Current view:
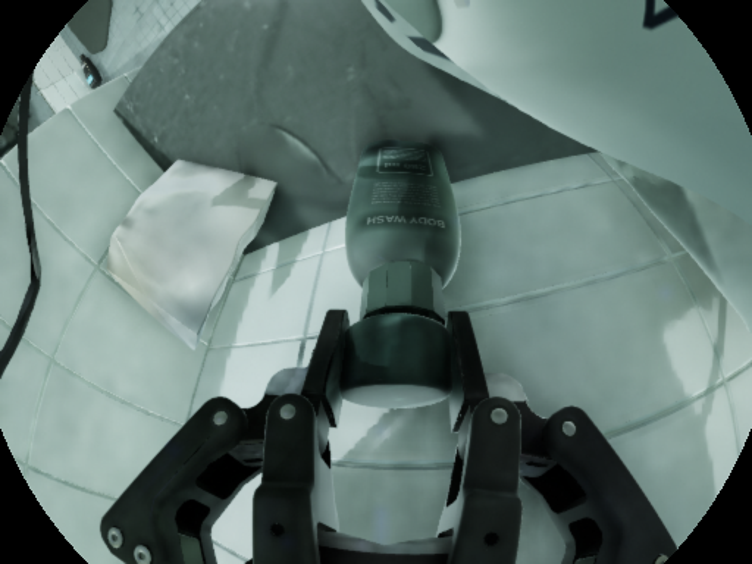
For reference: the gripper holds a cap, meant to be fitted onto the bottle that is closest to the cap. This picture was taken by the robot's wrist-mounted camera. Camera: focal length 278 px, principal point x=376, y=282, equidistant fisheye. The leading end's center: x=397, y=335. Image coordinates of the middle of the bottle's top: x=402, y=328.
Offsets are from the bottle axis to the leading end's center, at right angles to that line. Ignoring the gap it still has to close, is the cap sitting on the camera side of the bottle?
Yes
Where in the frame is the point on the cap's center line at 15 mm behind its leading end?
x=396, y=374
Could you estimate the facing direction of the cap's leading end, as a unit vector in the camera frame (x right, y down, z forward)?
[0.06, -0.79, 0.62]
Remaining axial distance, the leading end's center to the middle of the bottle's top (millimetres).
4.4 mm
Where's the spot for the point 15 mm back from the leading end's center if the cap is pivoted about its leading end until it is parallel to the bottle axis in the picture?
x=397, y=374
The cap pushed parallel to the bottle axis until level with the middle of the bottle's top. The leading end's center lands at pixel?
x=397, y=325
